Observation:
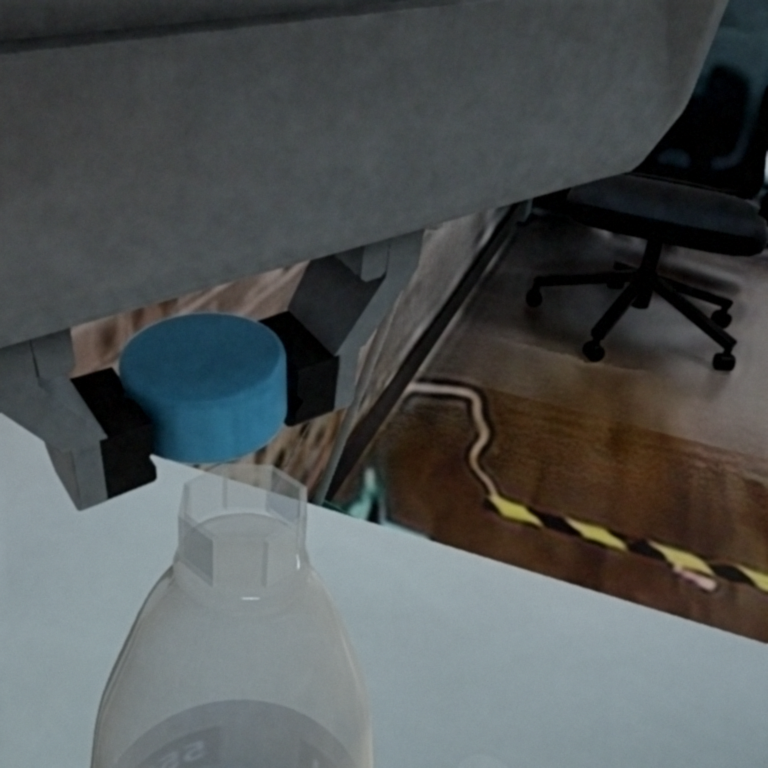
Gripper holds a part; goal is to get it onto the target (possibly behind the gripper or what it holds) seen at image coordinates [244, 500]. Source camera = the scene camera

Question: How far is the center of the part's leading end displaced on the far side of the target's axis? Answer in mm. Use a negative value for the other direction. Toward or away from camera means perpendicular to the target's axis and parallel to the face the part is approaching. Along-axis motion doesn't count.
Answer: 13.8
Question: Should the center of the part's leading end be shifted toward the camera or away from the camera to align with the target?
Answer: toward
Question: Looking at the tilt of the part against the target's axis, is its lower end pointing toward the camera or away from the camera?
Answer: away
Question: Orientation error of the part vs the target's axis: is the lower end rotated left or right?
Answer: right
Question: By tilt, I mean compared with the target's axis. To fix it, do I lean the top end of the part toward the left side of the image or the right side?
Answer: Right side
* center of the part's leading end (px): [208, 415]
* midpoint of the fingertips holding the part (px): [209, 439]
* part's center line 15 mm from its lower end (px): [202, 352]
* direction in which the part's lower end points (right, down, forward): [-0.05, 0.81, 0.58]
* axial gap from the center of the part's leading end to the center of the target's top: 10.4 mm
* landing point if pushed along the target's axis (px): [207, 458]
